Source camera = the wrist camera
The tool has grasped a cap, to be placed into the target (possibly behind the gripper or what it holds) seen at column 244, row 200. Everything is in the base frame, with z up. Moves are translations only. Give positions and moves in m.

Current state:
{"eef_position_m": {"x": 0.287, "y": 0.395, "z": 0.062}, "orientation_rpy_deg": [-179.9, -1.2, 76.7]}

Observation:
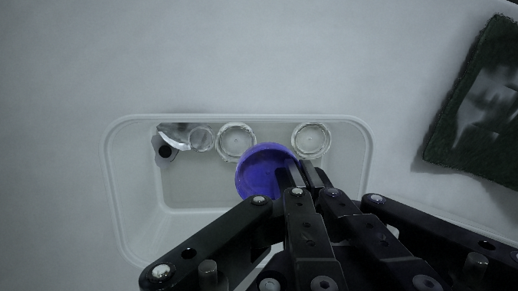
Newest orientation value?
[-179.9, -1.2, 76.7]
